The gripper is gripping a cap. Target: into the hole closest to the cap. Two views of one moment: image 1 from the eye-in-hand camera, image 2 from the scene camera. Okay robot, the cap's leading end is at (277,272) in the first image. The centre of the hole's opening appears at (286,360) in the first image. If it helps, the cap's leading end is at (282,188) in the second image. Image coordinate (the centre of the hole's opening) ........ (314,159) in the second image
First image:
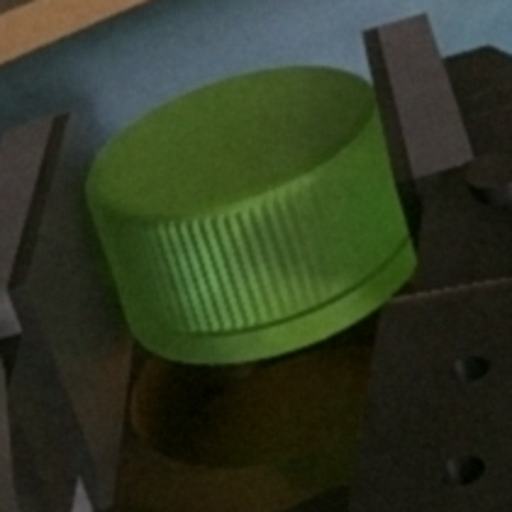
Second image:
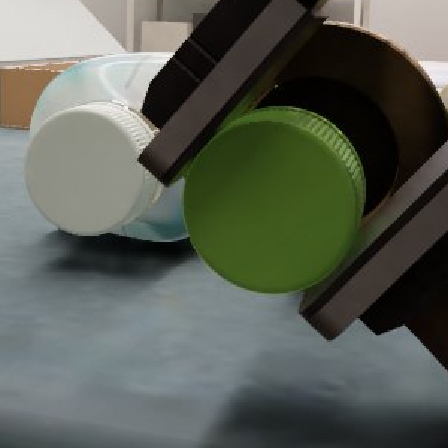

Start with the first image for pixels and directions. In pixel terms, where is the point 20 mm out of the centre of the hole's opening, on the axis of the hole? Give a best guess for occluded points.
(228,180)

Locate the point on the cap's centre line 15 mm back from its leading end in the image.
(233,139)

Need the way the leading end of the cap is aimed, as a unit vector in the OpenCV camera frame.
[0.26, 0.90, 0.34]

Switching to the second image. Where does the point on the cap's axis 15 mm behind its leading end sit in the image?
(268,207)

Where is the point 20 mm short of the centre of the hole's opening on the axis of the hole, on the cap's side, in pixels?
(301,178)

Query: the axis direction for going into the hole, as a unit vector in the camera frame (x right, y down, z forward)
[0.17, -0.09, 0.98]

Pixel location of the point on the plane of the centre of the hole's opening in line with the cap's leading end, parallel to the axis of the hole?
(286,182)

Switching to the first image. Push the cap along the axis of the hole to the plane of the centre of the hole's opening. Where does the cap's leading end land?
(292,319)

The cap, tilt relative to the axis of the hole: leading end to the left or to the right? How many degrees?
Right, 1 degree

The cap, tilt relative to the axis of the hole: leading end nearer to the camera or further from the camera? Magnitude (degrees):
Nearer, 1 degree

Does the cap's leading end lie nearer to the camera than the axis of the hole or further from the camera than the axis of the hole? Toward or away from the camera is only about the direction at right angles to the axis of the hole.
Further

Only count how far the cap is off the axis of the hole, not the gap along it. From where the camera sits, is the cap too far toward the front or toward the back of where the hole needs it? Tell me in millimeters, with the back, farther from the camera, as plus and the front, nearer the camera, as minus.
+6.7 mm

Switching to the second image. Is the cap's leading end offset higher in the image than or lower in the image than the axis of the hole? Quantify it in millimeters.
Lower, 4.6 mm

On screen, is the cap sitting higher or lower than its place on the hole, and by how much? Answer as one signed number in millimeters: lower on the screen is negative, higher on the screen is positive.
-4.6 mm

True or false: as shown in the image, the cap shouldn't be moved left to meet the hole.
True

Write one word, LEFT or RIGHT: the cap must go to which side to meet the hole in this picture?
RIGHT
